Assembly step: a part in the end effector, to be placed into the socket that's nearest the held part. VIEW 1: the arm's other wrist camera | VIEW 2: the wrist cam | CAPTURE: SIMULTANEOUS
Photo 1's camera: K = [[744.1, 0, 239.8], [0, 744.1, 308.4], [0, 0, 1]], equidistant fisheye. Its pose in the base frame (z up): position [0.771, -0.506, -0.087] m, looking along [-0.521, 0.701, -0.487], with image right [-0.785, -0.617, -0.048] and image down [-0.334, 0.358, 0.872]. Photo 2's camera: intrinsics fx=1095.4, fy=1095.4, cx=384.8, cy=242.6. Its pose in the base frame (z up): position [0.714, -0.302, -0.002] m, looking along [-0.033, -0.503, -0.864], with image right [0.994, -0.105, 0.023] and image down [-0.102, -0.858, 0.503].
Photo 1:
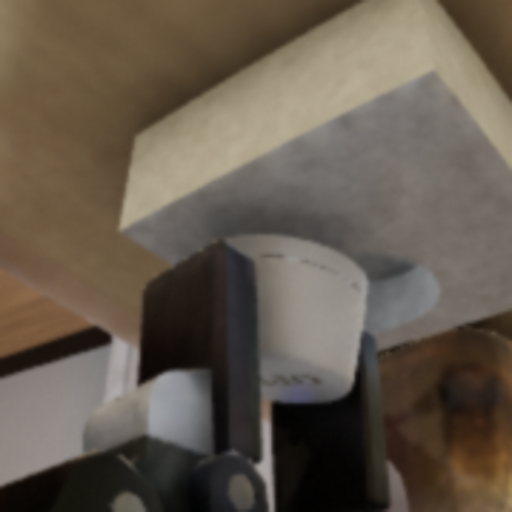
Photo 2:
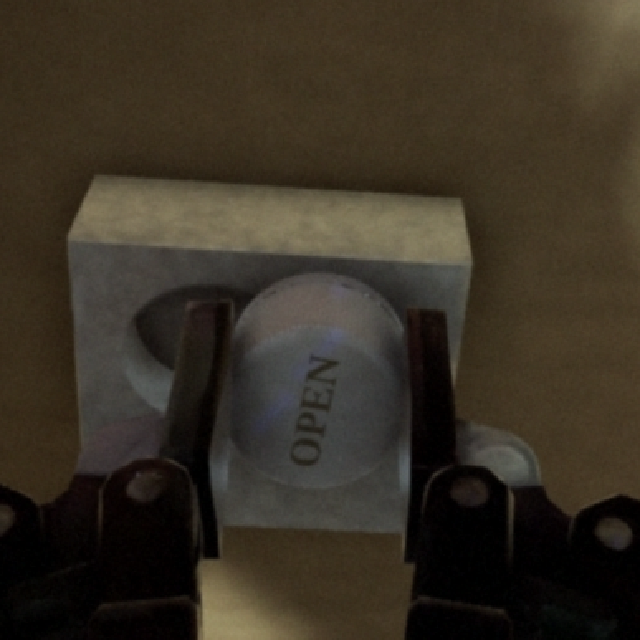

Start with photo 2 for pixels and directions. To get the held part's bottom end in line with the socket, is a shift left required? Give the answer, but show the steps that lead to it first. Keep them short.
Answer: Leading end at [319, 352], socket at [210, 357]
Gap along the axis ≈ 2.9 mm
Pushed straight in, it lands at [319, 343]
Its miss has a component of 106.9 px right
Scale that way ≈ 5.54 px/mm
Offset = 106.9 / 5.54 = 19.3 mm
So: Yes

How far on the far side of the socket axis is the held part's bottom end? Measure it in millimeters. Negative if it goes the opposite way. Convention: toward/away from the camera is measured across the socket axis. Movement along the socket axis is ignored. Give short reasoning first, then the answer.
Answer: Photo 2: leading end at [319, 352], socket at [210, 357]
Photo 1: leading end at [285, 273], socket at [361, 296]
Let g be the gap along the axis, d the offset away from photo 2's camera, and s the offset to the right in photo 2
s ≈ 19.3 mm
In photo 2 it looks -4.2 mm out along the axis: 0.6 g + 0.8 d - 0.06 s = -4.2
In photo 1 it looks -4.7 mm out along the axis: 0.86 g - 0.23 d - 0.45 s = -4.7
Solving: g = 3.0 mm, d = -6.1 mm
So: -6.1

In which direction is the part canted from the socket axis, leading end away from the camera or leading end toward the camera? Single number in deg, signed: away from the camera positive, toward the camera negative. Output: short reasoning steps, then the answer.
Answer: If it were straight, the part would be seen about 36° from end-on
It's seen about 26° from end-on
Its tail end leans 36 - 26 = 10° toward the camera, so its leading end points away from the camera
So: 10
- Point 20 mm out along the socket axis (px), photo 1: [364, 386]
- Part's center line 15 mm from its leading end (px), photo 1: [272, 348]
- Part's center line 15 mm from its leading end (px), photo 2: [316, 392]
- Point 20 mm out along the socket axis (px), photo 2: [196, 429]
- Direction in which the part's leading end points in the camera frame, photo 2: [-0.02, -0.35, 0.94]
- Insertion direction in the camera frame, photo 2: [-0.02, -0.50, 0.86]
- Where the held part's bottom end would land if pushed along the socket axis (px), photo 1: [285, 260]

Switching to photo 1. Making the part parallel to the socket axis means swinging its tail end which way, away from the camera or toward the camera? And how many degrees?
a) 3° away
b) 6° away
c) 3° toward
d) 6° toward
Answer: d
